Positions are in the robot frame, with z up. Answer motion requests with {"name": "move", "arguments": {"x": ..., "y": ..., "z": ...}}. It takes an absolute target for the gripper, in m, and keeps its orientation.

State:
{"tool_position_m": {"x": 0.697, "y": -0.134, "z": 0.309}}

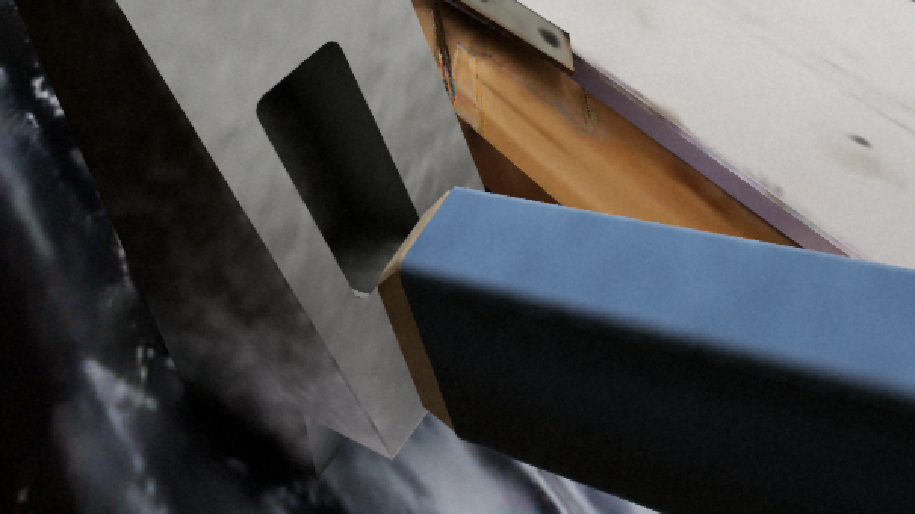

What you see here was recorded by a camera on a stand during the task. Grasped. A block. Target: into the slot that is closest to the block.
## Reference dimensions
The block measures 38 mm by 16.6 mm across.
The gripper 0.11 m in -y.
{"name": "move", "arguments": {"x": 0.697, "y": -0.244, "z": 0.309}}
